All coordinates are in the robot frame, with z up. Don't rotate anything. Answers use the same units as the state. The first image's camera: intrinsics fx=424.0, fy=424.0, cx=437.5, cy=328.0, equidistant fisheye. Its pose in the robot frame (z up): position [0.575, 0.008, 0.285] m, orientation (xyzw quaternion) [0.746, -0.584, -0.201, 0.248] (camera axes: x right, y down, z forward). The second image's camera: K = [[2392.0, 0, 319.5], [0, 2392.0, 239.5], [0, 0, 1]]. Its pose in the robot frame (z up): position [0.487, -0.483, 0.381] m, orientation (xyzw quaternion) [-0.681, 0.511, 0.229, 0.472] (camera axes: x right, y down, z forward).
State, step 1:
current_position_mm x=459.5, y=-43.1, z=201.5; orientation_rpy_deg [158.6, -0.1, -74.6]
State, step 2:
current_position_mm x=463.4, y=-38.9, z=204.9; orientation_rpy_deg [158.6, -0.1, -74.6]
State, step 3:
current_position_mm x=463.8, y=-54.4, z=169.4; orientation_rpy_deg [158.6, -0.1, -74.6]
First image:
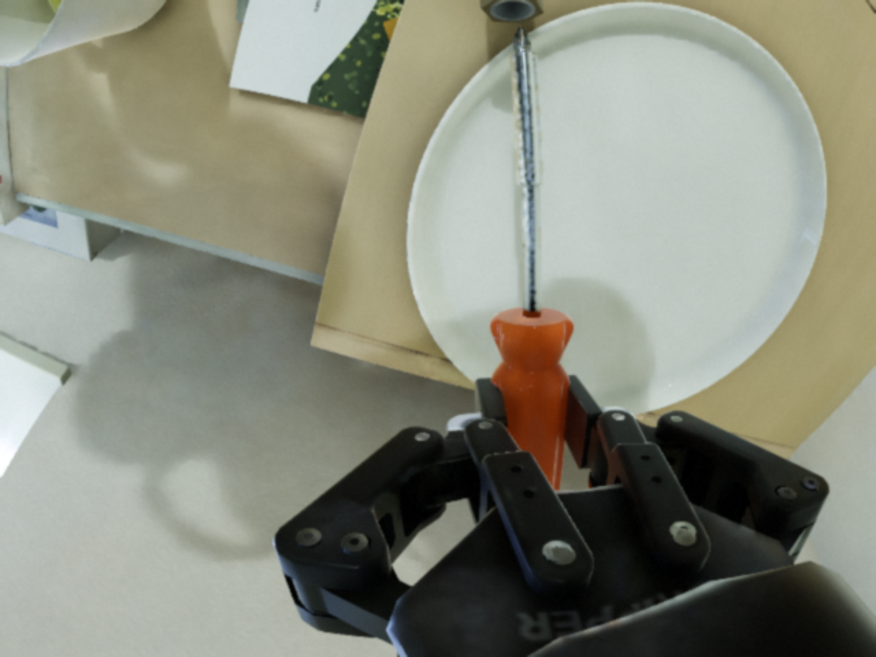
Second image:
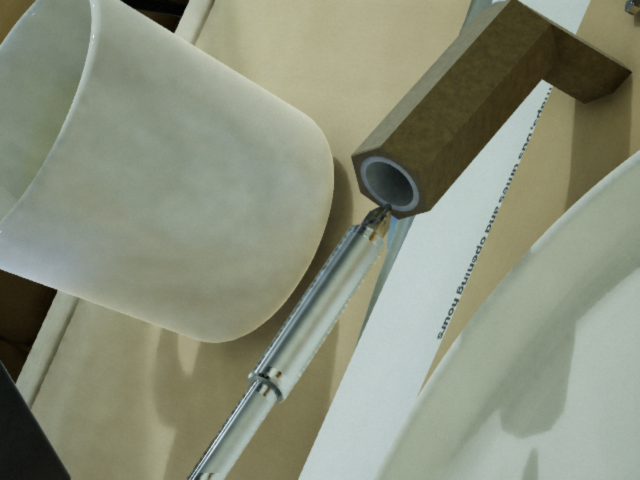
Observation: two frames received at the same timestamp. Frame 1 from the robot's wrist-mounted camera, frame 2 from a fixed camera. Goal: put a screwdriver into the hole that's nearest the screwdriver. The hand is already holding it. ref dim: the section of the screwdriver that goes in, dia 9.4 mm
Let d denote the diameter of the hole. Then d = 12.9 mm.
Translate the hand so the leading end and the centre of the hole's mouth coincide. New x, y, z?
x=469.0, y=-50.1, z=169.2
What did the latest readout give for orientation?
[158.6, -0.1, -74.6]
